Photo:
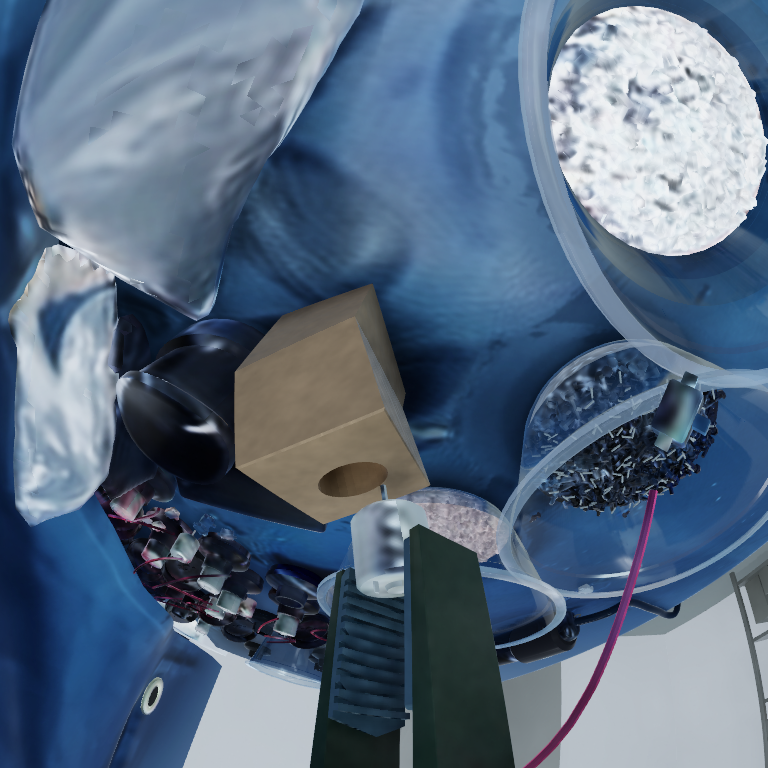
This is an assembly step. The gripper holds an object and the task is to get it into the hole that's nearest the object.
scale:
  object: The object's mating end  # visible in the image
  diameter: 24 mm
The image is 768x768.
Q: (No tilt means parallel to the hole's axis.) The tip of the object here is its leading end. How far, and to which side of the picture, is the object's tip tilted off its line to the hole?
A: 6° to the right

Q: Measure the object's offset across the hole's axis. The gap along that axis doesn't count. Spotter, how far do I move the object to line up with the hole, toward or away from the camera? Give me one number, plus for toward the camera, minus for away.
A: -4.0 mm

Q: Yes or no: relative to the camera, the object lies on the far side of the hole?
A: No

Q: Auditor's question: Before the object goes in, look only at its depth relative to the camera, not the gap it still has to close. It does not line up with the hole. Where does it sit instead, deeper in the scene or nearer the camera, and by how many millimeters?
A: Nearer the camera, 4.0 mm

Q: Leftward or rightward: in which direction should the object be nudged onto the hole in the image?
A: Leftward

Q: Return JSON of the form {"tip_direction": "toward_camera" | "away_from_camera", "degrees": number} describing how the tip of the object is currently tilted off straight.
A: {"tip_direction": "away_from_camera", "degrees": 10}
